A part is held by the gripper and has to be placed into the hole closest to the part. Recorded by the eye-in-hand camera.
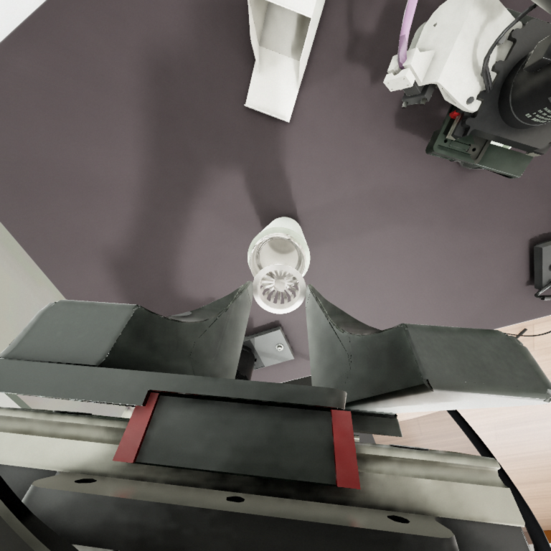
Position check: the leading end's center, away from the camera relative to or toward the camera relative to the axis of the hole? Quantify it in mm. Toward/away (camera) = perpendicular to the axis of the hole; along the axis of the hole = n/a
away, 12.4 mm

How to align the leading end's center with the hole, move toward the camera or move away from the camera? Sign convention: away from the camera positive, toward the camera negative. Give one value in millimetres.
-12.4

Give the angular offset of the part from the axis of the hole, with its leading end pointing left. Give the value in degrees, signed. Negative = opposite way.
0
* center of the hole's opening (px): (277,264)
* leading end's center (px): (280,282)
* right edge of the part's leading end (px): (297,285)
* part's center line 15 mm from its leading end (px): (279,289)
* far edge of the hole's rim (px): (272,288)
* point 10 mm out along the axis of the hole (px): (276,267)
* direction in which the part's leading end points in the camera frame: [0.08, -0.35, 0.93]

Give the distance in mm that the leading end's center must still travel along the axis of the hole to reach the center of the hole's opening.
Can't tell exactly at this size: about 0 to 14 mm. A closer look would settle it.
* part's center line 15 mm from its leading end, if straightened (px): (279,289)
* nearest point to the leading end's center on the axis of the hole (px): (276,267)
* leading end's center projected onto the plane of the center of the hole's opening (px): (280,278)
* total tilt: 0 degrees
